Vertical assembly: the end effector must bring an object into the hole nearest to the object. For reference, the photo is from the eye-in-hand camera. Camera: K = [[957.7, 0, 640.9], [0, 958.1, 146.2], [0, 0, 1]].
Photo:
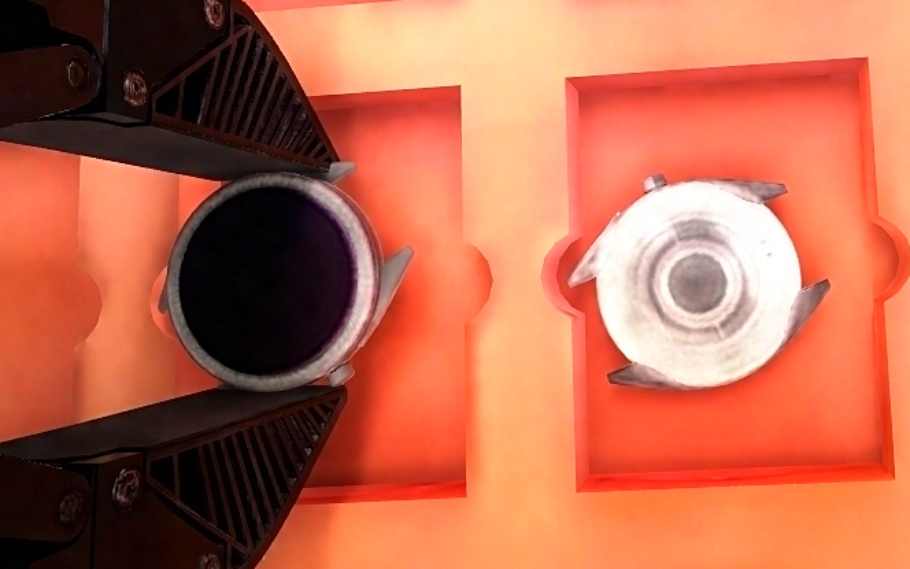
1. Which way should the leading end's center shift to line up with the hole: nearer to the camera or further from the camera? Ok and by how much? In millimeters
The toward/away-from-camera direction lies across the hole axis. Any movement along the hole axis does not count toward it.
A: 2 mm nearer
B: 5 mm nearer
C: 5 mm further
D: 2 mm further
B
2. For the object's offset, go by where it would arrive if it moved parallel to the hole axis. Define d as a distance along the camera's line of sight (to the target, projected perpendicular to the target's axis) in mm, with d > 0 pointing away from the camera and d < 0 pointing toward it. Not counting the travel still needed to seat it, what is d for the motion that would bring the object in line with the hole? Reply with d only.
-5
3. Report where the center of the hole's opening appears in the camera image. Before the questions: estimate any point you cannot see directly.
(319,294)
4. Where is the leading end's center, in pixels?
(290,279)
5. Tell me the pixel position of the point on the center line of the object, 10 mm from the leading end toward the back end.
(266,279)
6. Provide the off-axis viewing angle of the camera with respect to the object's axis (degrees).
25
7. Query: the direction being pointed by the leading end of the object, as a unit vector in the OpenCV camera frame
[0.09, 0.13, 0.99]
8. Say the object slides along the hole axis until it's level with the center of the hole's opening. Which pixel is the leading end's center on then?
(294,279)
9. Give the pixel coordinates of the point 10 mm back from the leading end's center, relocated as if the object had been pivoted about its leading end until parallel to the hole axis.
(266,280)
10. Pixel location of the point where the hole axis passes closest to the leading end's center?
(315,295)
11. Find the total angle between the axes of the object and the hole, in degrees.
1
